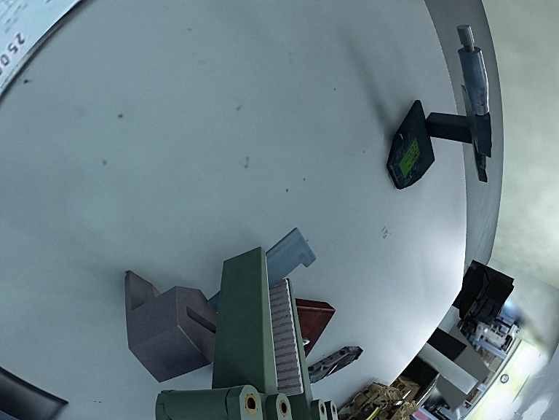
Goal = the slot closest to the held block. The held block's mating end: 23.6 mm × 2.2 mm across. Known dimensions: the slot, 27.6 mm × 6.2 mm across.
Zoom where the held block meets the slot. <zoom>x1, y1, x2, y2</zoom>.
<zoom>160, 170, 390, 400</zoom>
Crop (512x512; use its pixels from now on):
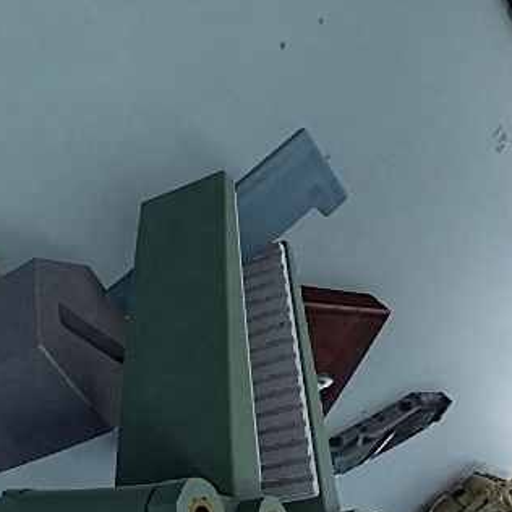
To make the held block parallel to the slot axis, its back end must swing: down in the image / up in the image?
down
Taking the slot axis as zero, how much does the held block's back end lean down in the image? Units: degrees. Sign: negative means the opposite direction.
-9
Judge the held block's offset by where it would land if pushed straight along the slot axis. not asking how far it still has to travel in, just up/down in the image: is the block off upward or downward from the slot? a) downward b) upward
b
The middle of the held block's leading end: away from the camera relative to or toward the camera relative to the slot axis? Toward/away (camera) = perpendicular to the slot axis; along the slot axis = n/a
away
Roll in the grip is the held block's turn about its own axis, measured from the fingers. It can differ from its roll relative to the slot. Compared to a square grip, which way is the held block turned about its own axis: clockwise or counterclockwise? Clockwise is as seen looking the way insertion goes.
clockwise
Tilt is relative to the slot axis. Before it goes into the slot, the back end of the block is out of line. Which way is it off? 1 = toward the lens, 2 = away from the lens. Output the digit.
2
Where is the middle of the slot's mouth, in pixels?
(98,339)
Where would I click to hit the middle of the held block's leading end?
(129,317)
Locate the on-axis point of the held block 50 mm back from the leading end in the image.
(282,199)
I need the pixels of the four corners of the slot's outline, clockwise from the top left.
(57,300), (131,351), (135,372), (59,324)
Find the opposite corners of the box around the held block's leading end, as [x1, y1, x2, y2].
[100, 292, 155, 339]
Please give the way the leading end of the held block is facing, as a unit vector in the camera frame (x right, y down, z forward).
[-0.78, 0.61, -0.16]
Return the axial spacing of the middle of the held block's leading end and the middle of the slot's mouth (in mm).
1 mm
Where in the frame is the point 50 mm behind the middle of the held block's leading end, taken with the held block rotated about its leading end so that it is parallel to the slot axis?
(299,224)
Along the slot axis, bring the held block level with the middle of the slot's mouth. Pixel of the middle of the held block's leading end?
(125,319)
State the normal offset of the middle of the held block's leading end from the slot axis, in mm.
19 mm
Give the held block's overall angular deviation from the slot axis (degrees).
11 deg
